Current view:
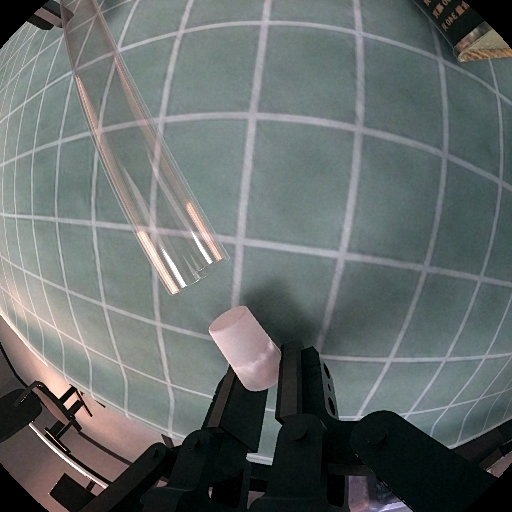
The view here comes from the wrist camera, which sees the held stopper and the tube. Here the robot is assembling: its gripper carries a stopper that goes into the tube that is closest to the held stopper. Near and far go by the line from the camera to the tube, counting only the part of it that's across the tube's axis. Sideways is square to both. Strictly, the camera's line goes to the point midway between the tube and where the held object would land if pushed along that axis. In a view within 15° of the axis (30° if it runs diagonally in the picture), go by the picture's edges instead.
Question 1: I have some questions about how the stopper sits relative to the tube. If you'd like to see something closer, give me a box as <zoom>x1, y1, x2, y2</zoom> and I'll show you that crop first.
<zoom>110, 250, 320, 460</zoom>
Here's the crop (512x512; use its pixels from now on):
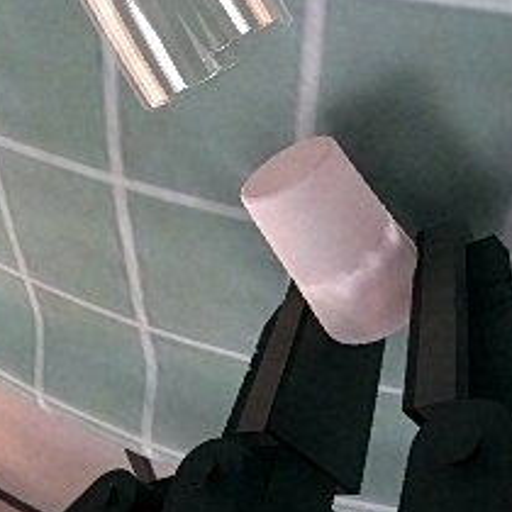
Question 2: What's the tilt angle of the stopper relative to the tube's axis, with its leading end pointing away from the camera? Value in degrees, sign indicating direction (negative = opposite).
+1
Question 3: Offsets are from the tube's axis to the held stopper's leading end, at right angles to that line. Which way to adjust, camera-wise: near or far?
Near.
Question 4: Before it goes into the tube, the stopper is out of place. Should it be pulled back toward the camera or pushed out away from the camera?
Pulled back
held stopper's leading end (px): (285, 166)
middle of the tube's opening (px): (218, 63)
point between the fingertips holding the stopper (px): (398, 306)
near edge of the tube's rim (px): (224, 73)
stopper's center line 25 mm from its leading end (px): (370, 287)
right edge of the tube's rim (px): (285, 22)
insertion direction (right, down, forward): [-0.49, -0.86, -0.16]
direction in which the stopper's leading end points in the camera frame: [-0.50, -0.86, -0.15]
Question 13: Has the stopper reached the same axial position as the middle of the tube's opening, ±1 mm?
no
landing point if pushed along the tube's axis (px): (214, 54)
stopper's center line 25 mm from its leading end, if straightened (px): (369, 286)
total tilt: 1 degree
